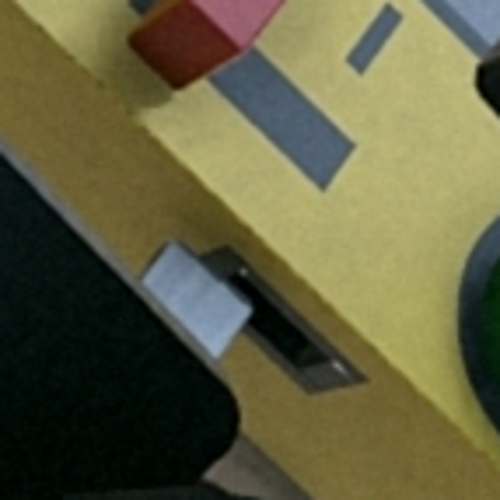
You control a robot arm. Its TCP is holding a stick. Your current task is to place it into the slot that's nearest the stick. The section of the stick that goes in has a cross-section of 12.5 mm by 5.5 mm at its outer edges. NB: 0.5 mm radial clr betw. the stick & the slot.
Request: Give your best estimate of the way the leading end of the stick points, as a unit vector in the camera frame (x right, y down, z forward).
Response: [0.52, -0.56, 0.65]

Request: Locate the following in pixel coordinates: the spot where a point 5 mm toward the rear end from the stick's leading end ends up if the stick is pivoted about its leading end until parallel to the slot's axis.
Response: (184, 307)

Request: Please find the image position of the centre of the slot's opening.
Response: (269, 322)

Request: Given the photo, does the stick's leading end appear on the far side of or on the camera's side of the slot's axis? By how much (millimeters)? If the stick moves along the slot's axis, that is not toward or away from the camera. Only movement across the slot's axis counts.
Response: Camera's side, 7.5 mm

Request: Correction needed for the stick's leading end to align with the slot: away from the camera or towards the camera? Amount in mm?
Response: Away, 7.5 mm

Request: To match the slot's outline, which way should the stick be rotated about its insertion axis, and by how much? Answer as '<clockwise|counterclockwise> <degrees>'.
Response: clockwise 8

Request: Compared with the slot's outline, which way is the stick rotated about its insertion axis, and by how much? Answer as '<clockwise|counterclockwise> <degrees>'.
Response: counterclockwise 8

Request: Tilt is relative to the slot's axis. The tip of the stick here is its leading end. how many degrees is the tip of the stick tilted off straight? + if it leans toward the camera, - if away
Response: -8°

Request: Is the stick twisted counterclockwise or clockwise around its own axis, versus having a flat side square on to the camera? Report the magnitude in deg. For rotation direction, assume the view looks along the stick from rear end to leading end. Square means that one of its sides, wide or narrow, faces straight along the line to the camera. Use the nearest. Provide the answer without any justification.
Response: Clockwise, 7°

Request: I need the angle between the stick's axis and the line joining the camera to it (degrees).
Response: 58°

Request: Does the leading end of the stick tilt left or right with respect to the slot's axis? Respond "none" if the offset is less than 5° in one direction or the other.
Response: none

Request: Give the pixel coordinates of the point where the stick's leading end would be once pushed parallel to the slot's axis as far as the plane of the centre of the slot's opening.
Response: (222, 254)

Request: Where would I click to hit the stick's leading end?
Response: (207, 274)
